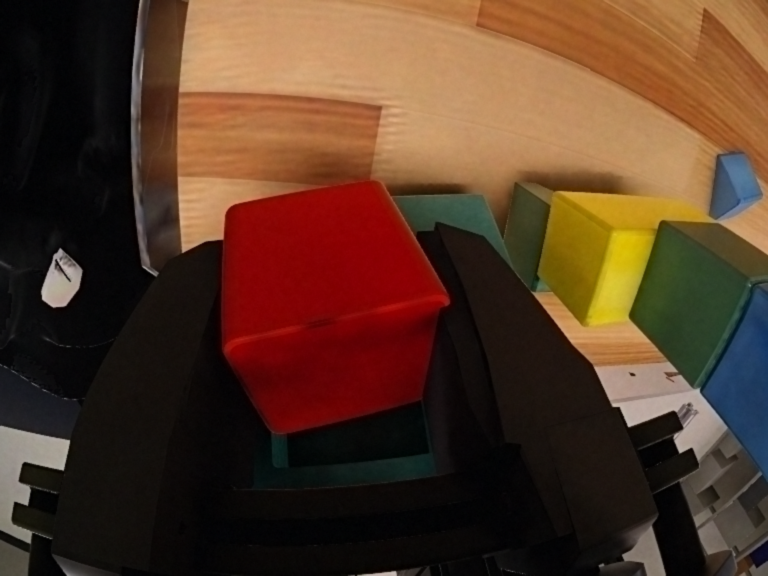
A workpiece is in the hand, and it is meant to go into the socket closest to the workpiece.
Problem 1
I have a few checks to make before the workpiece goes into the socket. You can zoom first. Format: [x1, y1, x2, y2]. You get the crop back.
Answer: [140, 150, 510, 520]
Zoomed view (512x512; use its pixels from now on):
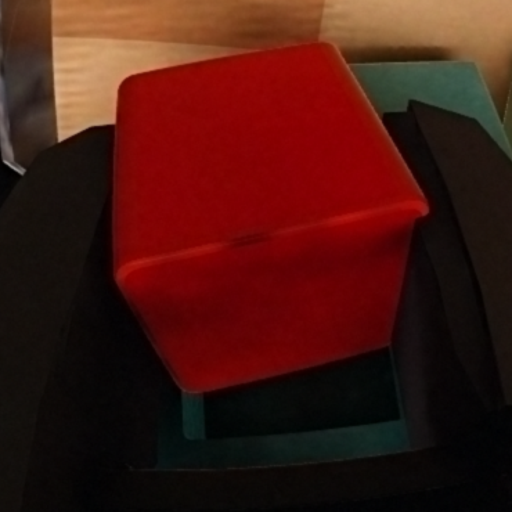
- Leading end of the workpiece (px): x=268, y=282
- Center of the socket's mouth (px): x=291, y=317
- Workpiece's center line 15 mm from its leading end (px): x=257, y=213
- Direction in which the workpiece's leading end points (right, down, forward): [-0.02, 0.70, 0.72]
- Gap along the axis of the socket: 5.3 mm
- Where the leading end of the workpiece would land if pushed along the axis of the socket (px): x=270, y=295
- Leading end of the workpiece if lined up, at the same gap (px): x=290, y=306
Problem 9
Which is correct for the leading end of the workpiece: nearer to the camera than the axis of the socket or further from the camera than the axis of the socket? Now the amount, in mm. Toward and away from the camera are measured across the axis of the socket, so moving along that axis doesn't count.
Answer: Further, 4.1 mm
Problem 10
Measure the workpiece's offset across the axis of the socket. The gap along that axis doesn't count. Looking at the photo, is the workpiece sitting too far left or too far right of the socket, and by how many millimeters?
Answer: Too far left, 2.7 mm
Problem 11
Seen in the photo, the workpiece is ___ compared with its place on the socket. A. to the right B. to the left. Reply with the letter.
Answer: B
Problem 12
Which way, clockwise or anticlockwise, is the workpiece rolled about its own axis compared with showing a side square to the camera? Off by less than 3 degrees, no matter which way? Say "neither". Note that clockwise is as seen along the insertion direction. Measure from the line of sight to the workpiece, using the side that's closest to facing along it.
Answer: Anticlockwise
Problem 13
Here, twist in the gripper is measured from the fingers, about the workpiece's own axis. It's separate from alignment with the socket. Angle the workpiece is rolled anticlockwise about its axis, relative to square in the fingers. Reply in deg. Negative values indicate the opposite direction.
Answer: +10
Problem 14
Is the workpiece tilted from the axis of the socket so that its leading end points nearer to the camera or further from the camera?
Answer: Nearer
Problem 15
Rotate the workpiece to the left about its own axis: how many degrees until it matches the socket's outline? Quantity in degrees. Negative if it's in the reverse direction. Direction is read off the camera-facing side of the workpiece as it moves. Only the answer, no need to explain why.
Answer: +9
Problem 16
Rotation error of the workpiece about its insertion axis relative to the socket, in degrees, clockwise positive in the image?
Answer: -9
